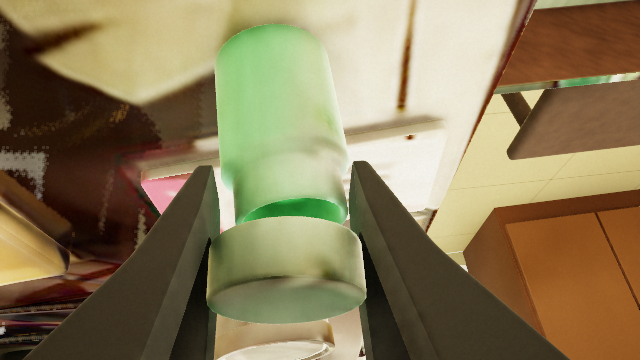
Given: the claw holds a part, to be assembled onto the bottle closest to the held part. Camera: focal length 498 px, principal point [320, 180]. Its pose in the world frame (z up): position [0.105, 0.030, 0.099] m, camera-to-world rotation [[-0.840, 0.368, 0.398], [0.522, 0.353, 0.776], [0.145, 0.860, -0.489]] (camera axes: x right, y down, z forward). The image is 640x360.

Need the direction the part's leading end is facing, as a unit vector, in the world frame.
[-0.06, 0.06, -1.00]
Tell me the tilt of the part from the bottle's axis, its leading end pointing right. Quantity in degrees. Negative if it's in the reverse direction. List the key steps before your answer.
Leading end at [286, 248]
10 mm back along its center line: [287, 298]
If it were straight, that would be at [292, 298]
The difference has a component of 4.6 px left
At about 5.39 px/mm, that's 4.6 / 5.39 = 0.9 mm
Its rear end leans asin(0.9 / 10) = 5° that way, so its leading end points right
=> 5
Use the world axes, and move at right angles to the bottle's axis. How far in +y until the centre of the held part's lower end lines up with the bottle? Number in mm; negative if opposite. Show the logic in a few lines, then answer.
Move right ≈ 2.0 mm, along [-0.85, 0.53, 0.00]
Move away from the camera ≈ 7.9 mm, along [0.53, 0.85, 0.00]
y: 2.0 × 0.53 + 7.9 × 0.85 = 7.8 mm
=> 7.8
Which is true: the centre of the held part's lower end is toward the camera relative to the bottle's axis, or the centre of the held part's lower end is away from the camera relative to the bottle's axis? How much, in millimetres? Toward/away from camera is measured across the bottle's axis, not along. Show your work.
Leading end at [286, 248], bottle at [292, 223]
Gap along the axis ≈ 9.0 mm
Pushed straight on, it lands at [281, 208]
Its miss has a component of 16.2 px toward the camera
Scale that way ≈ 2.05 px/mm
Offset = 16.2 / 2.05 = 7.9 mm
=> Toward, 7.9 mm
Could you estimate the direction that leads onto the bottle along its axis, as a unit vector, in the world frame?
[0.00, 0.00, -1.00]
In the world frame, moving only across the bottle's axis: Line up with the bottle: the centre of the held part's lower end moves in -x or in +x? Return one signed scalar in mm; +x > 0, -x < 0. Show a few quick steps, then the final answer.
Move right ≈ 2.0 mm, along [-0.85, 0.53, 0.00]
Move away from the camera ≈ 7.9 mm, along [0.53, 0.85, 0.00]
x: 2.0 × -0.85 + 7.9 × 0.53 = 2.5 mm
=> 2.5
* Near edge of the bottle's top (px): [290, 196]
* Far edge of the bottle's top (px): [295, 244]
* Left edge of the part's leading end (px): [210, 252]
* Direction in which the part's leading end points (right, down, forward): [-0.06, -0.86, 0.51]
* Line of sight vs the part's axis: 67°
